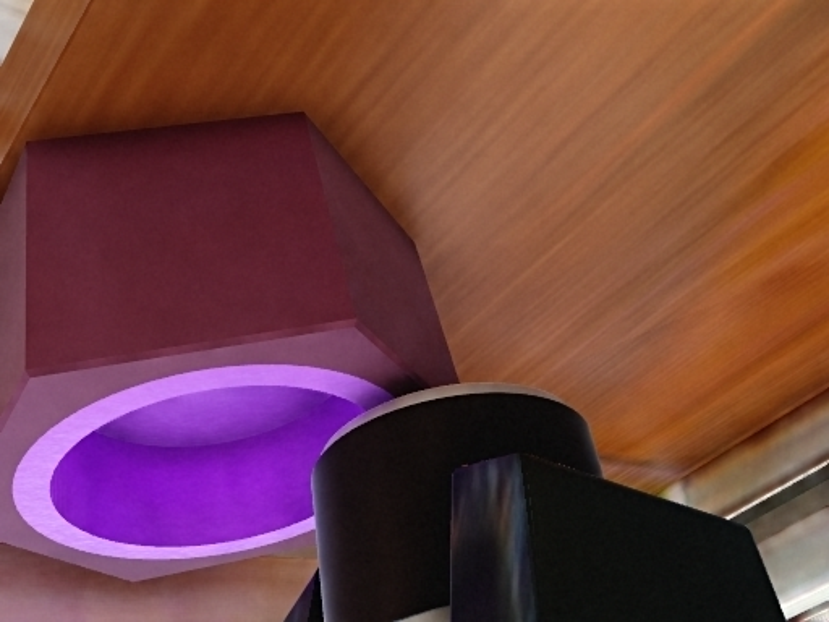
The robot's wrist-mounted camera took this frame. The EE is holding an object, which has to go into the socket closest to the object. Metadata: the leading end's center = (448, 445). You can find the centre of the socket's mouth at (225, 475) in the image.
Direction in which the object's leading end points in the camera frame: [-0.15, -0.81, 0.56]
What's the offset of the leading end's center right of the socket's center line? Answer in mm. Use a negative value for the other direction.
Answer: 26.1
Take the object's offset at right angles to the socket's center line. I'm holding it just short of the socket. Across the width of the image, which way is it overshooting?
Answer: To the right.
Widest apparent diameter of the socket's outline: 338 px
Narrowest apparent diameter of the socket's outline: 153 px
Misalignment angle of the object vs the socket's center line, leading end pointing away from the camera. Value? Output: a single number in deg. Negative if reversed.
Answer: -1
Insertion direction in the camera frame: [-0.24, -0.79, 0.57]
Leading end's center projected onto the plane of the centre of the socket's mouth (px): (440, 418)
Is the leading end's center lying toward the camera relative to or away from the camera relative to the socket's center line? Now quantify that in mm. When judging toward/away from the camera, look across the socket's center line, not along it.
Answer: Toward, 1.9 mm
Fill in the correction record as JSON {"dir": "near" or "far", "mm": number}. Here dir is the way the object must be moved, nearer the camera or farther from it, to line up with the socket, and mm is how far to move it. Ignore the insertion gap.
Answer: {"dir": "far", "mm": 1.9}
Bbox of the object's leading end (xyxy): [315, 375, 578, 501]
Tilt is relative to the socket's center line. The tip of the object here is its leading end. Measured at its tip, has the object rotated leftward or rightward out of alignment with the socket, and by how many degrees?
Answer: Rightward, 5°
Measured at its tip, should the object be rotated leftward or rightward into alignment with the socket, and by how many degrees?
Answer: Leftward, 5°
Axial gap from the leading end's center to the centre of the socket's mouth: 3.7 mm
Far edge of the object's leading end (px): (447, 498)
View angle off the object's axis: 64 degrees
